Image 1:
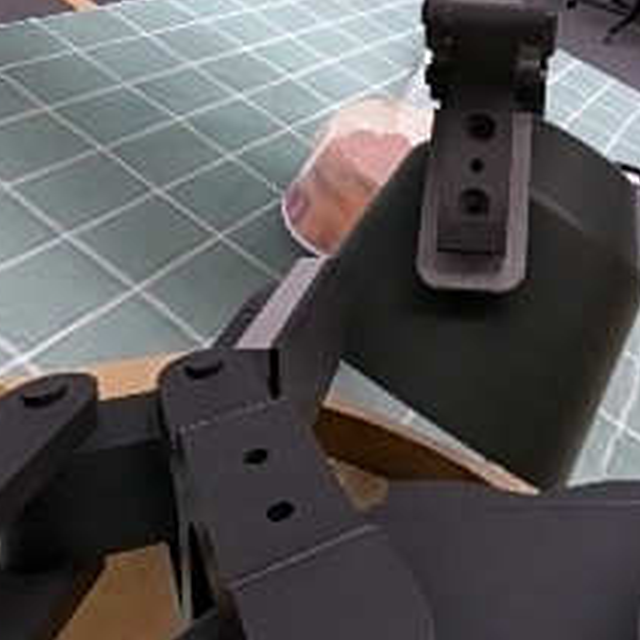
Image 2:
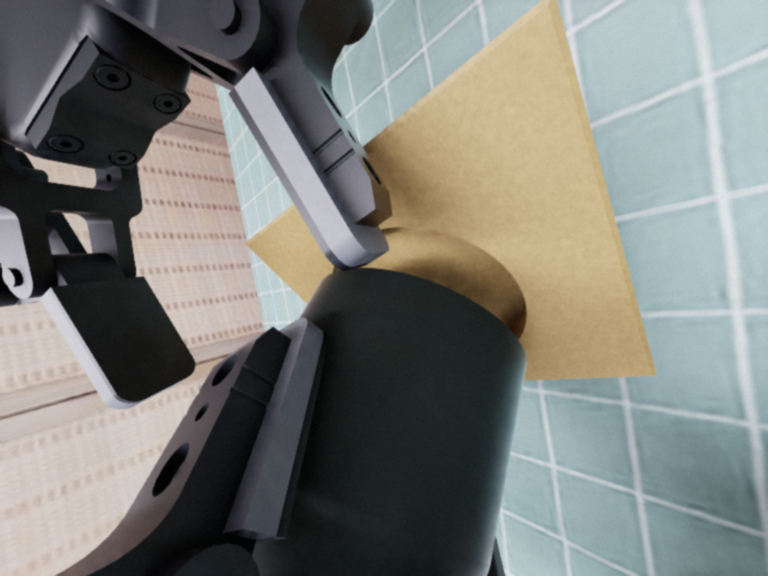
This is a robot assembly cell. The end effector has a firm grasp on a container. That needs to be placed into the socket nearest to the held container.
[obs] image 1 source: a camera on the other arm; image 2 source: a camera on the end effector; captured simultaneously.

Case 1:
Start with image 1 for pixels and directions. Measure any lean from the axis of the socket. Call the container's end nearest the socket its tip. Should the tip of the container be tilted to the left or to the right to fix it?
The tip should be tilted to the right.
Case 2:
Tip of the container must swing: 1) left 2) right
2
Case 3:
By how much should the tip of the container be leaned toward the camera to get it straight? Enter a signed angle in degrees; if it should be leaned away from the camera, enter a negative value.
-5°
